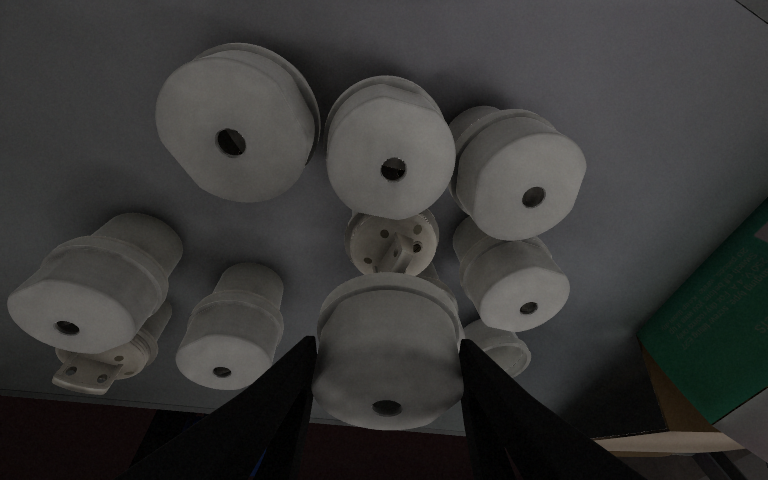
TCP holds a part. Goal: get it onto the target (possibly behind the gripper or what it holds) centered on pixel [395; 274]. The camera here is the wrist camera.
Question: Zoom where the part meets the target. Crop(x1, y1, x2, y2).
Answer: crop(280, 230, 500, 450)
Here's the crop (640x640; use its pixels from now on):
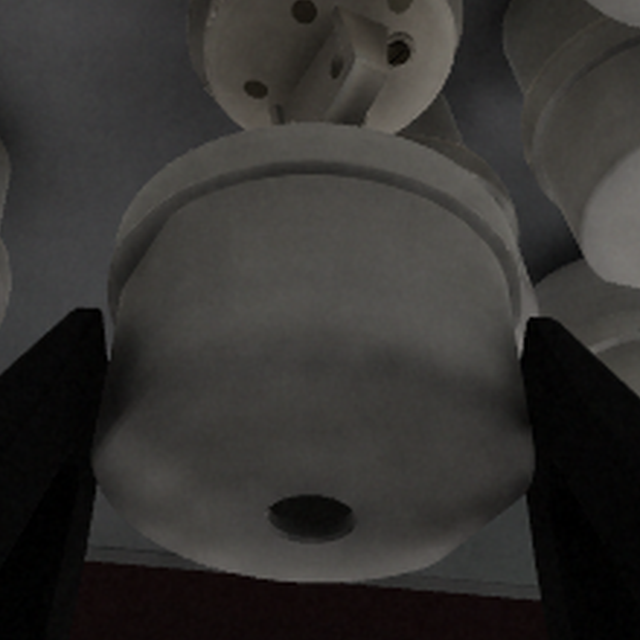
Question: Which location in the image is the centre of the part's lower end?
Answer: [314, 272]
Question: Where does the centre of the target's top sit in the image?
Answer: [334, 130]
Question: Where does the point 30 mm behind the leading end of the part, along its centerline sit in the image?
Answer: [310, 507]
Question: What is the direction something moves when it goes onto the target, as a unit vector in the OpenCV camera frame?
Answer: [-0.10, -0.56, 0.82]
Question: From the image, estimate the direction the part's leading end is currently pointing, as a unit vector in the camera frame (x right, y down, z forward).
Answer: [0.02, -0.57, 0.82]
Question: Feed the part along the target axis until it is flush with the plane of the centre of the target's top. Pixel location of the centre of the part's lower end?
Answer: [295, 134]
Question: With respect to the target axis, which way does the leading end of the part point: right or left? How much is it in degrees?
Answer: right, 7°
